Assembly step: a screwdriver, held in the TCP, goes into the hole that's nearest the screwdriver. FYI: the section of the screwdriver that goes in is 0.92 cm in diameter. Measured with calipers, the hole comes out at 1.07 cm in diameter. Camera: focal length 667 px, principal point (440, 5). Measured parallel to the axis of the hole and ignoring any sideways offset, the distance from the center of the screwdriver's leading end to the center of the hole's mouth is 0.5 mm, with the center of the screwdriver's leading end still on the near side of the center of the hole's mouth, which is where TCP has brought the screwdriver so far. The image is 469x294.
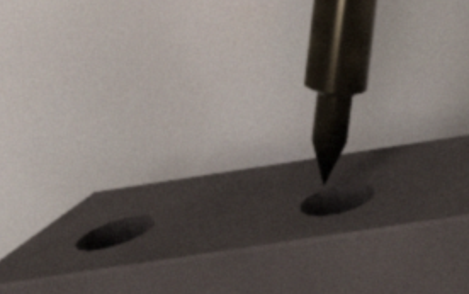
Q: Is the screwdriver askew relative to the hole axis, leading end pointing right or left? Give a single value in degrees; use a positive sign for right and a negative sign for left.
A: -16.6

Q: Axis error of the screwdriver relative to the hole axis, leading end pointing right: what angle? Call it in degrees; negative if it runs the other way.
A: -16.6

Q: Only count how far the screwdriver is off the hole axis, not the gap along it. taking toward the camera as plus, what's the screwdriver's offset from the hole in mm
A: -5 mm

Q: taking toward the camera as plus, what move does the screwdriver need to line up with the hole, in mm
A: +5 mm

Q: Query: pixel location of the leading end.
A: (323, 186)

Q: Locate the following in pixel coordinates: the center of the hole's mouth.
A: (337, 199)

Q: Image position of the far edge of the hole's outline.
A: (335, 186)

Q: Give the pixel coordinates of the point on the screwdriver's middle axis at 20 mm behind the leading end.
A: (339, 52)

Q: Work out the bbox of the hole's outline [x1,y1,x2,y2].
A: [300, 183, 375, 216]

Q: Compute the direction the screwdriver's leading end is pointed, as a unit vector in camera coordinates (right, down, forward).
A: [-0.13, 0.99, 0.09]

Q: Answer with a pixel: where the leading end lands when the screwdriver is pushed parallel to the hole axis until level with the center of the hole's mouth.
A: (324, 189)

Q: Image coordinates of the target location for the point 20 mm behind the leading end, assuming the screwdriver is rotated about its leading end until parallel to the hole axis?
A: (298, 53)

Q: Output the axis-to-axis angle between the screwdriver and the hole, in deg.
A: 16.9 degrees
